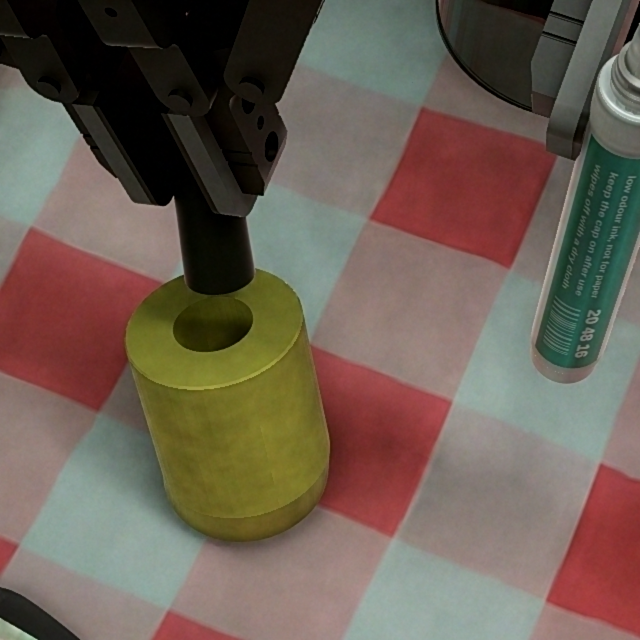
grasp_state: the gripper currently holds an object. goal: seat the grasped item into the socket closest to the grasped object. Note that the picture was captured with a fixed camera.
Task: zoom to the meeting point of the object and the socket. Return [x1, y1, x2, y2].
[90, 170, 310, 390]
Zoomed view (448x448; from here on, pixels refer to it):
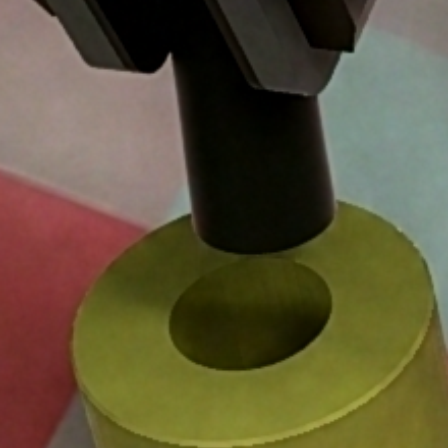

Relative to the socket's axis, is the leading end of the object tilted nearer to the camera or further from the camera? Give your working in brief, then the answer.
If it were straight, the object would be seen about 50° from end-on
It's seen about 60° from end-on
Its tail end leans 60 - 50 = 10° further from the camera, so its leading end points nearer to the camera
Final answer: nearer

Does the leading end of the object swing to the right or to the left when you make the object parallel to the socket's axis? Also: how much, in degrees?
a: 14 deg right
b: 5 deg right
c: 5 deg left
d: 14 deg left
b

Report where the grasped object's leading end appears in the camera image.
[265, 219]

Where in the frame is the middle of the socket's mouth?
[250, 313]

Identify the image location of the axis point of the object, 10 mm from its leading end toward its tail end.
[253, 141]

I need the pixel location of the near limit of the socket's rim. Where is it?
[263, 367]

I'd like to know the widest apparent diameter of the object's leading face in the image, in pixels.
144

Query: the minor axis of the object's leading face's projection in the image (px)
71

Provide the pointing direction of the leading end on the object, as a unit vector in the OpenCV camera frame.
[0.10, 0.85, 0.52]

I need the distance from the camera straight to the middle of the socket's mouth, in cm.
43.6 cm

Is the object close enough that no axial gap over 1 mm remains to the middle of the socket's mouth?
no

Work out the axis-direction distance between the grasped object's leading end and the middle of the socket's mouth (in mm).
12.8

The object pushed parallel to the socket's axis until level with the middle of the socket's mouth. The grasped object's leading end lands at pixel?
[285, 303]

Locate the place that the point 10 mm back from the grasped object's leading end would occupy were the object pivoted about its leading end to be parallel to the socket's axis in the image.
[248, 151]
